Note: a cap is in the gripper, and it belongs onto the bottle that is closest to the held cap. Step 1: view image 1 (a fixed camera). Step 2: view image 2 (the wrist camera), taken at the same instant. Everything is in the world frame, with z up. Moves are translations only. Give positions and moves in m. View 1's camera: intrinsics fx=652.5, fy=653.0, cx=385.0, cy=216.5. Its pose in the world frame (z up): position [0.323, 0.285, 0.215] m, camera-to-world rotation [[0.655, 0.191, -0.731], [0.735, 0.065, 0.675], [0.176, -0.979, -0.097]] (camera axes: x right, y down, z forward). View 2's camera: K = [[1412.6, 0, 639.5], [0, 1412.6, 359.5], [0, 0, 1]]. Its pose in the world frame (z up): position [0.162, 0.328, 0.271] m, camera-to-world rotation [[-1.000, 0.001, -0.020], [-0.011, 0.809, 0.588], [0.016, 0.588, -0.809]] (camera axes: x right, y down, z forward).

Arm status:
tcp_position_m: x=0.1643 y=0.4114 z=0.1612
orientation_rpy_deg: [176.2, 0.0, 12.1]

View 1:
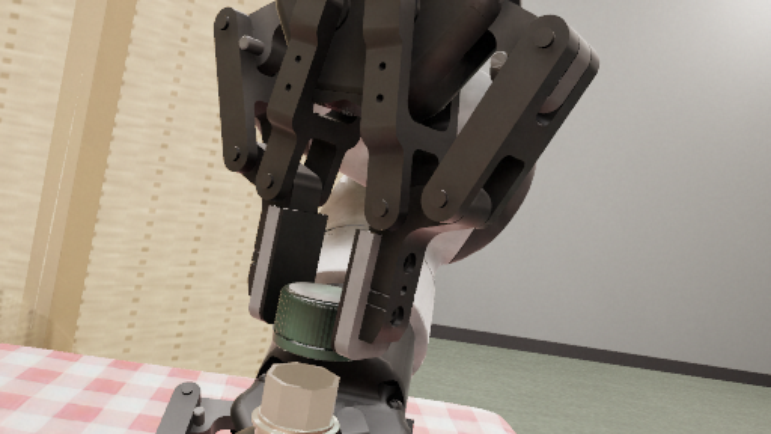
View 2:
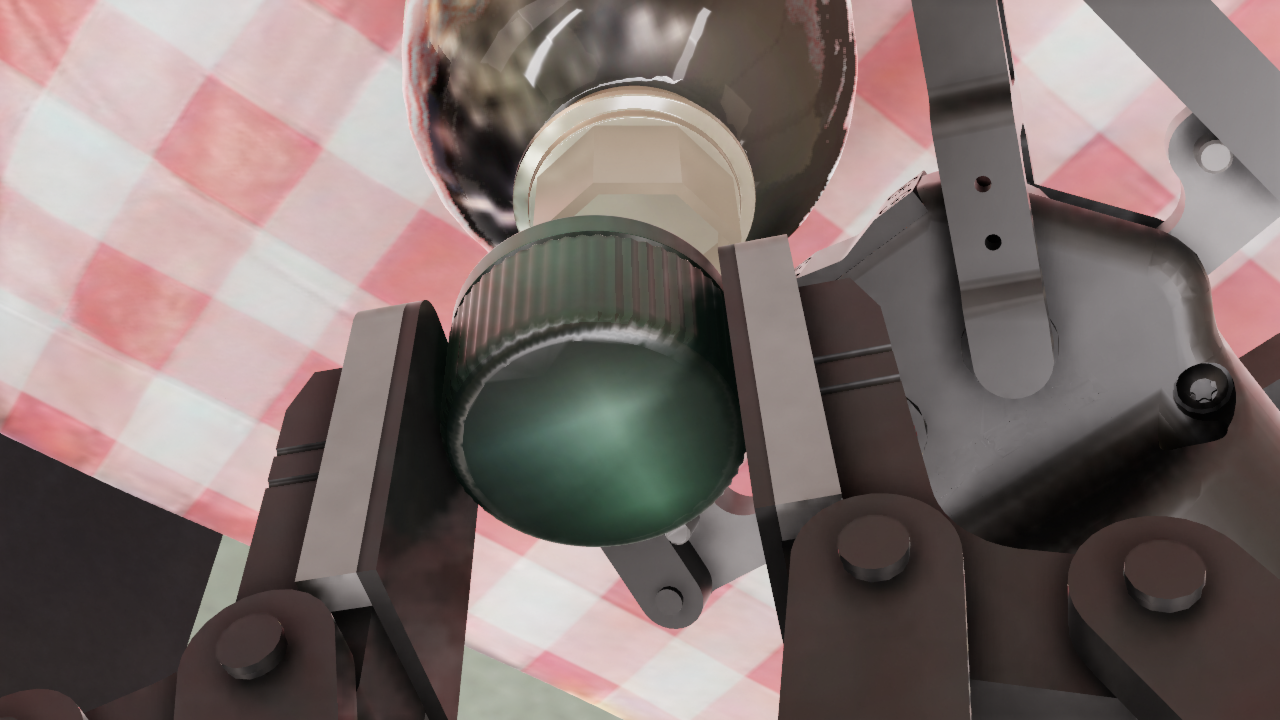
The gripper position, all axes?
x=0.1643 y=0.4114 z=0.1612
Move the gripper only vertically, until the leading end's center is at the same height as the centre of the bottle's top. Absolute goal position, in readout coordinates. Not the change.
x=0.1643 y=0.4114 z=0.1496
